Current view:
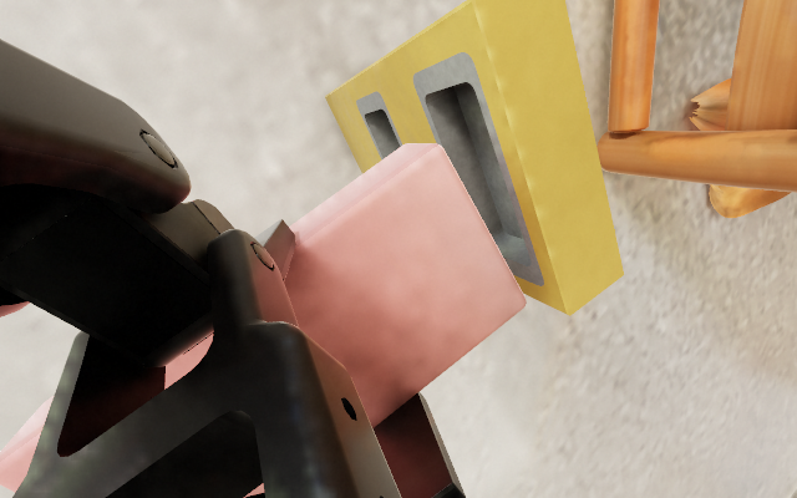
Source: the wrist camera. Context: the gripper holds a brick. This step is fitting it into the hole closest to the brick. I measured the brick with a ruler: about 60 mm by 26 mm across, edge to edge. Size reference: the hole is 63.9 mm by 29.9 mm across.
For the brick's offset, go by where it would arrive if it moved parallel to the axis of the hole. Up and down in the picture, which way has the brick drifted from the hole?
Down
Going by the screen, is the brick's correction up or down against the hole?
The correction is up on the screen.
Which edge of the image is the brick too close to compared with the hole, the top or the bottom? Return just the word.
bottom
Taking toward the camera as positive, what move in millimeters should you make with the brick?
-8.0 mm
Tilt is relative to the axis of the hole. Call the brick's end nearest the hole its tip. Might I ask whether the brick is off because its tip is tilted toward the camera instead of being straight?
Yes
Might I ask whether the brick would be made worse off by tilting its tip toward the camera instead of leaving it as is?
Yes
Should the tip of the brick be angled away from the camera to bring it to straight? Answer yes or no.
yes
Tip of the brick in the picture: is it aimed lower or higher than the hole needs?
higher
